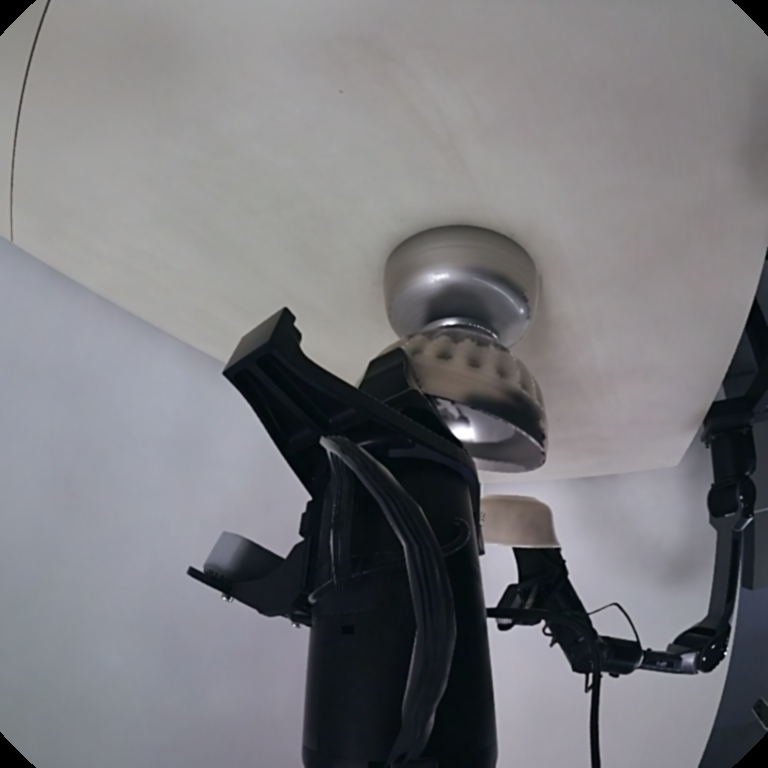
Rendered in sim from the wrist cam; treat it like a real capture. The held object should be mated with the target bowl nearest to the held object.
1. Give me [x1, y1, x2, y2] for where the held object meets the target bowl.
[370, 260, 600, 490]
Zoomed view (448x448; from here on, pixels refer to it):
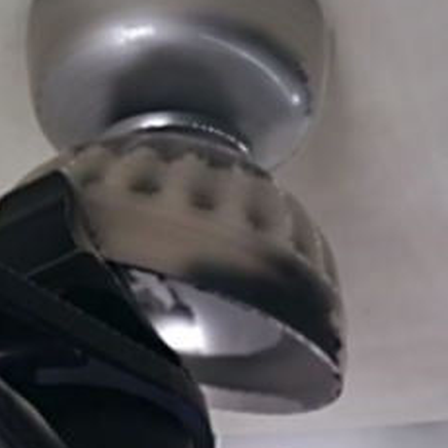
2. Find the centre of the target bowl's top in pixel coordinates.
x=174, y=169
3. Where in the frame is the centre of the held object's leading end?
x=193, y=185
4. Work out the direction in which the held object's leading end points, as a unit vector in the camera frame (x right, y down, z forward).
[0.35, -0.87, 0.36]
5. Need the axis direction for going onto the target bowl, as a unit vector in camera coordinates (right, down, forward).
[0.12, -0.91, 0.40]
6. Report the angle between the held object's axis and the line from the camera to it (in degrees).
60.3
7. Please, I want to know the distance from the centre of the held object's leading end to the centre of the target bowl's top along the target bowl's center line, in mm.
16.9
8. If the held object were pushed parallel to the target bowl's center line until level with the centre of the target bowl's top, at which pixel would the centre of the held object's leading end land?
x=193, y=147
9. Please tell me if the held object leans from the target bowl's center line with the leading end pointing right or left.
Right
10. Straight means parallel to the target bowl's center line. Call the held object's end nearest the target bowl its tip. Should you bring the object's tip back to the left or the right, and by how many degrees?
The left, 13.3°
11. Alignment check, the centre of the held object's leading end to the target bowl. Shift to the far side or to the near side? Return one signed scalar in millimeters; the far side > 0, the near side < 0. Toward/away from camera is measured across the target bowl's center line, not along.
17.3
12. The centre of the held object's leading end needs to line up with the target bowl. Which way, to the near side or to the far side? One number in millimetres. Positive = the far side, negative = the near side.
17.3
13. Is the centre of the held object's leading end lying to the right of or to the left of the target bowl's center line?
Right
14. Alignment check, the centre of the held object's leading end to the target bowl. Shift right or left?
Left
